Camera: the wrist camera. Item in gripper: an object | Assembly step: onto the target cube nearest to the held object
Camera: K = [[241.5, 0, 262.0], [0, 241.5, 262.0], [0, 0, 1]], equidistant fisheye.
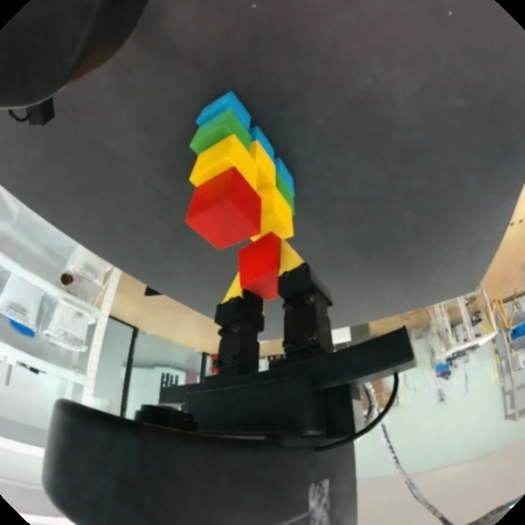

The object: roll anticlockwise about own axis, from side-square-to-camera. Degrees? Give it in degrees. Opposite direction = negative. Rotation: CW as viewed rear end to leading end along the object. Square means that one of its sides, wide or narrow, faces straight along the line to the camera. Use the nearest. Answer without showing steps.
+33
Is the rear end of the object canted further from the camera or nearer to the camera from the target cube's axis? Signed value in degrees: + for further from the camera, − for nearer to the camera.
-1
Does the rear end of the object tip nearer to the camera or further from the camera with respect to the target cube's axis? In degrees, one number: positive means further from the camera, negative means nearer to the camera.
-1
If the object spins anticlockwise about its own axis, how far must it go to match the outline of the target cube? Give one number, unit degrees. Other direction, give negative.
-8
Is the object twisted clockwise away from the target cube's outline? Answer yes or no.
No
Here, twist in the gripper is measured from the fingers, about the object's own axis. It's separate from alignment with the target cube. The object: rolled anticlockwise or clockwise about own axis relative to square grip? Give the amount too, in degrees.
0°
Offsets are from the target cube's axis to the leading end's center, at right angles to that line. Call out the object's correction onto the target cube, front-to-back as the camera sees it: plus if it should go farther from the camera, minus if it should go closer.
-4.3 mm
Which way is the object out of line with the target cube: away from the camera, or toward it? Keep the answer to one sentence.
It is out of line away from the camera.
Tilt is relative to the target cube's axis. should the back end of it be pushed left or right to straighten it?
left
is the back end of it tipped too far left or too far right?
right
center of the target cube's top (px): [266, 231]
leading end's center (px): [267, 250]
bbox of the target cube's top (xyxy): [237, 211, 294, 248]
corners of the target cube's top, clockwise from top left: [237, 226], [274, 211], [294, 236], [259, 248]
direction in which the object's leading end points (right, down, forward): [-0.10, -0.82, 0.57]
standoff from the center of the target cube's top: 13.9 mm
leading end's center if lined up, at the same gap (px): [266, 246]
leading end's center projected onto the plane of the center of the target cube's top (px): [267, 235]
